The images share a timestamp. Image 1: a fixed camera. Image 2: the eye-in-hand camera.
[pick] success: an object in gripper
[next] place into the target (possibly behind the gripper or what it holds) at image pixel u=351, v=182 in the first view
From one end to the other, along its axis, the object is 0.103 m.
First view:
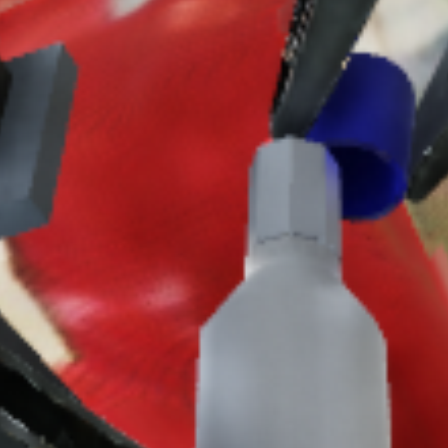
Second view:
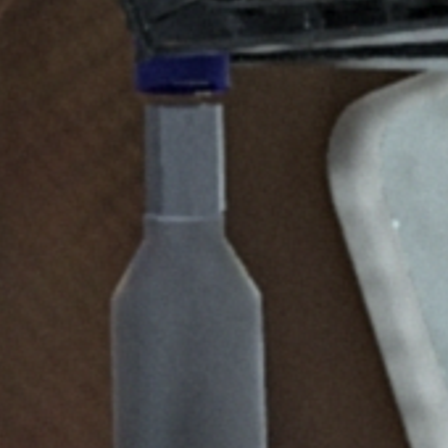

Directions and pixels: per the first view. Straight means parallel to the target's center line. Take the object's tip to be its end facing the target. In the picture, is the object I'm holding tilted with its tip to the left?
Yes
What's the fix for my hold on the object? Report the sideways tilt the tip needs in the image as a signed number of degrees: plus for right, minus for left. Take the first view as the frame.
9°
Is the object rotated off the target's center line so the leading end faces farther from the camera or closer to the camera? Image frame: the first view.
closer
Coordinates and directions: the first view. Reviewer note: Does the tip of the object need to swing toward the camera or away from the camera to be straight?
The tip needs to swing 4° away from the camera.
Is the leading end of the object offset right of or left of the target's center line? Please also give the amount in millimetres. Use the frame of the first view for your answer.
9.1 mm left
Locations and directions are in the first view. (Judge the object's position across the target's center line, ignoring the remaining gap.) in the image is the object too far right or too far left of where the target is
too far left
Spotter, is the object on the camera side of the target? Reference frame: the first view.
Yes
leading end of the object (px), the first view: (294, 168)
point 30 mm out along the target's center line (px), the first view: (328, 324)
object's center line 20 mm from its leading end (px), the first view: (295, 271)
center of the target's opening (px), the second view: (182, 88)
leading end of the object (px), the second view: (183, 104)
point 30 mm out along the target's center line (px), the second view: (186, 256)
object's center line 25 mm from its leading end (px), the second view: (187, 250)
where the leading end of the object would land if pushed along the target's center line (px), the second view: (182, 81)
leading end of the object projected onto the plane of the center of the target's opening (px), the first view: (298, 150)
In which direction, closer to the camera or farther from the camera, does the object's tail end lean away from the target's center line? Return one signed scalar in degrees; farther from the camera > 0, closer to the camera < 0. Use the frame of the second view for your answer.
9
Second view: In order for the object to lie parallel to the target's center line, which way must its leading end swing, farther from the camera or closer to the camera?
farther
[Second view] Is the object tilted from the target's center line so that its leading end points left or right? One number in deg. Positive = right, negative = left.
0
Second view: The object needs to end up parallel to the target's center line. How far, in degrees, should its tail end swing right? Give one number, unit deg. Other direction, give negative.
0
